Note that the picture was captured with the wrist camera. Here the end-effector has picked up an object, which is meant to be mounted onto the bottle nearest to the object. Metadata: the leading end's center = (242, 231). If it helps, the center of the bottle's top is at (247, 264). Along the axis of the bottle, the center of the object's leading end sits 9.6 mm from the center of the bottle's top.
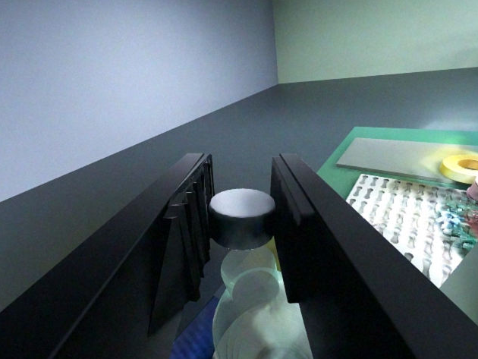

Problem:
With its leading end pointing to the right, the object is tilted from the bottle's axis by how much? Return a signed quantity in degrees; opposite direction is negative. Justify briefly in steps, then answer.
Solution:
Leading end at (242, 231)
10 mm back along its center line: (242, 209)
If it were straight, that would be at (237, 213)
The difference has a component of 6.0 px to the right
At about 2.69 px/mm, that's 6.0 / 2.69 = 2.2 mm
Its tail end leans asin(2.2 / 10) = 13° that way, so its leading end points to the left
So: -13
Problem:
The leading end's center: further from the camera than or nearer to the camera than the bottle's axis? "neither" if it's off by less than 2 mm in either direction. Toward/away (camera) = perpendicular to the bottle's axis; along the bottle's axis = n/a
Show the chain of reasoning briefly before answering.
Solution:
Leading end at (242, 231), bottle at (247, 264)
Gap along the axis ≈ 9.6 mm
Pushed straight on, it lands at (246, 247)
Its miss has a component of 16.7 px further from the camera
Scale that way ≈ 1.93 px/mm
Offset = 16.7 / 1.93 = 8.7 mm
So: further
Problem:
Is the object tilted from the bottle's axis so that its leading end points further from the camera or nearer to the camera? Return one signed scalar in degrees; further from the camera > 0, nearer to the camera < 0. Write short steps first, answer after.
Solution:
Leading end at (242, 231)
10 mm back along its center line: (242, 209)
If it were straight, that would be at (237, 213)
The difference has a component of 2.4 px further from the camera
At about 1.66 px/mm, that's 2.4 / 1.66 = 1.4 mm
Its tail end leans asin(1.4 / 10) = 8° that way, so its leading end points nearer to the camera
So: -8
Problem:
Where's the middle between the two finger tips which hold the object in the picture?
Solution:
(242, 187)
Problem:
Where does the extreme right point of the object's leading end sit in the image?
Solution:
(272, 228)
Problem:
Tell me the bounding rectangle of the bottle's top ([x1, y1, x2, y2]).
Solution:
[220, 243, 275, 291]
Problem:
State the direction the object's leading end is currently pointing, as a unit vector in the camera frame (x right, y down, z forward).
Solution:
[-0.02, 0.89, 0.45]
